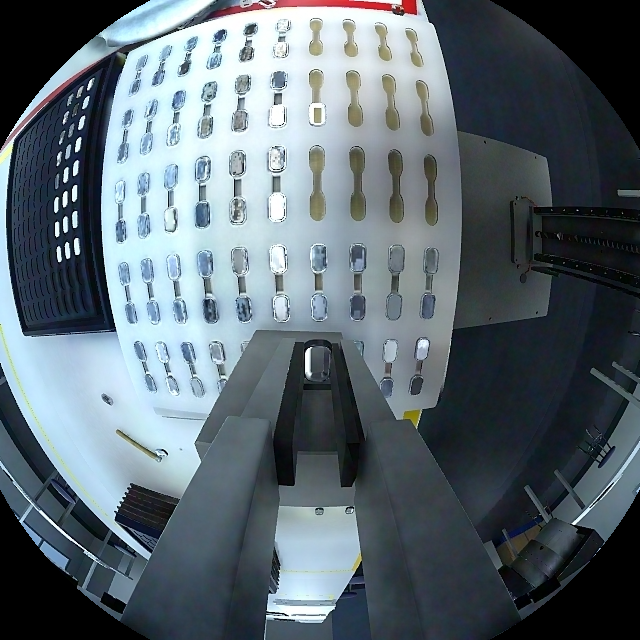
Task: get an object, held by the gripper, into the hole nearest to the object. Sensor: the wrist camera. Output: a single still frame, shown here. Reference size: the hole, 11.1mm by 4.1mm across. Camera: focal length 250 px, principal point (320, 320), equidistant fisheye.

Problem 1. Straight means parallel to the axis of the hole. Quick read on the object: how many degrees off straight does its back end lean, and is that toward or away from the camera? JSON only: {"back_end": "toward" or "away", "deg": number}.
{"back_end": "toward", "deg": 11}
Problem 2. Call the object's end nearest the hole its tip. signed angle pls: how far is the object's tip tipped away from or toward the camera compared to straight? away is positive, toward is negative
+11°
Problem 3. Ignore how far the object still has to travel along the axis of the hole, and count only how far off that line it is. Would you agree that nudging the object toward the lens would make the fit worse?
Yes
